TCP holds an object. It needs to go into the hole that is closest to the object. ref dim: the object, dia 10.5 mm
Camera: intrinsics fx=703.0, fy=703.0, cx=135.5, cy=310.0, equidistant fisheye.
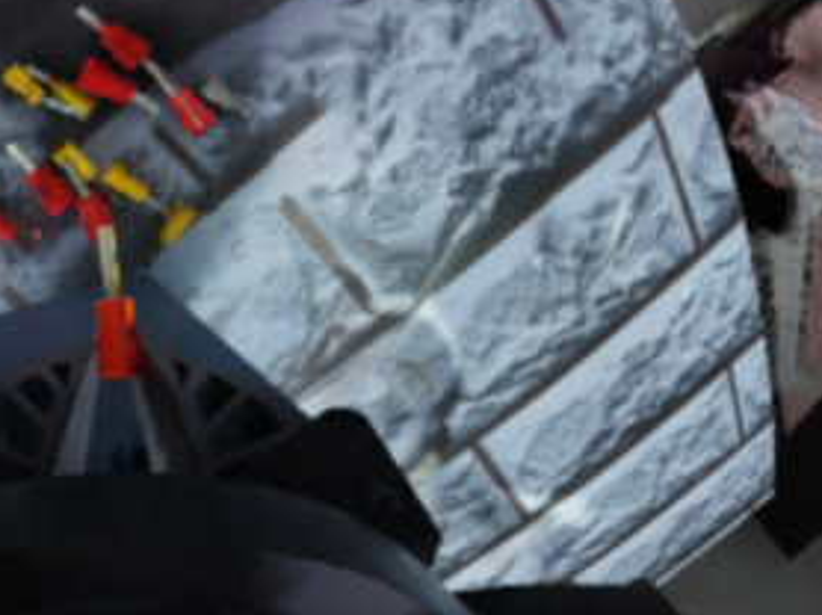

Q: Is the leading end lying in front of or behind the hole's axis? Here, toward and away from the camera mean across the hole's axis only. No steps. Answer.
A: in front
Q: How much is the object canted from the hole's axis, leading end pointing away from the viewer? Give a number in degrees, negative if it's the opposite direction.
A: -24
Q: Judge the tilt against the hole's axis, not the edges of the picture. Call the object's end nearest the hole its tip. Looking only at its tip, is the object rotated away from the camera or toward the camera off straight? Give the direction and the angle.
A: Toward the camera, 24°
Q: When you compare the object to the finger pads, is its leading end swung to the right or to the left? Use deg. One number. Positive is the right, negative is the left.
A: +7
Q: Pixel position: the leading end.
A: (121, 373)
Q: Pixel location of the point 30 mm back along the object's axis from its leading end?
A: (108, 237)
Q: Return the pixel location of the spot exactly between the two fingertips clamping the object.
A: (118, 335)
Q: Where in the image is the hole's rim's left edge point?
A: (106, 462)
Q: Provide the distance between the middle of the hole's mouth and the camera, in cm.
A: 17.5 cm
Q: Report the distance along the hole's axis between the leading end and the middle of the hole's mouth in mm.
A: 28 mm
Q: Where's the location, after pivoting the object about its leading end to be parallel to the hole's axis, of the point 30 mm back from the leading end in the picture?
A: (108, 250)
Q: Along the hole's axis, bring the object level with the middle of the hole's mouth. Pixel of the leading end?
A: (131, 467)
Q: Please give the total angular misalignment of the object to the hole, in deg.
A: 24°
